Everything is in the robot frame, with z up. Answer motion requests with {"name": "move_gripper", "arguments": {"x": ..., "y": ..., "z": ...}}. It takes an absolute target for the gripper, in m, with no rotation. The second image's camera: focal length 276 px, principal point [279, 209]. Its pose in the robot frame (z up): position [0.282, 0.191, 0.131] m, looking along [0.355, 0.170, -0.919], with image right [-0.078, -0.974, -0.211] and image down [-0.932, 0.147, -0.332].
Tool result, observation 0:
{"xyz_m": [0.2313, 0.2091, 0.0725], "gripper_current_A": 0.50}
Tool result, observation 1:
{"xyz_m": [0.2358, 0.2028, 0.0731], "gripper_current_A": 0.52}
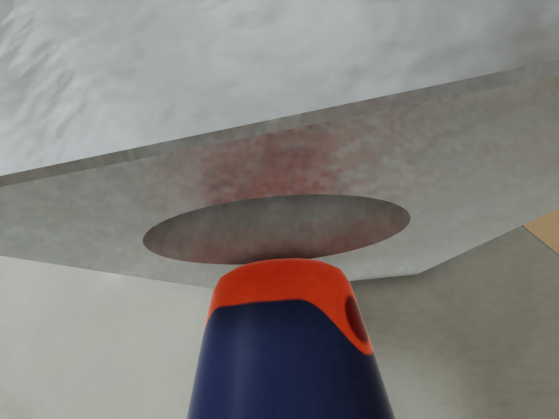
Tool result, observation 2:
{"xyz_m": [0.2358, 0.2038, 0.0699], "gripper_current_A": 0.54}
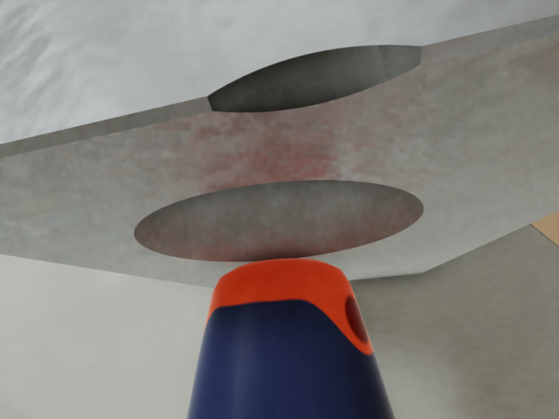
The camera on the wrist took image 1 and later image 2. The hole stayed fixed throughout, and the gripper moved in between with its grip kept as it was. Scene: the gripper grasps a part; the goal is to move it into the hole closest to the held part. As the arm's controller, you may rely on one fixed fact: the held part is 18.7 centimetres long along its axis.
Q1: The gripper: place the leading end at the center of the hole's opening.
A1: {"name": "move_gripper", "arguments": {"x": 0.2379, "y": 0.2005, "z": 0.0853}}
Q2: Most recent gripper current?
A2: 0.54 A
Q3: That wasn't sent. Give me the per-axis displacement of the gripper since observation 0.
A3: [0.0045, -0.0053, -0.0026]
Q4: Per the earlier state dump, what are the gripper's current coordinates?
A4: [0.2358, 0.2038, 0.0699]
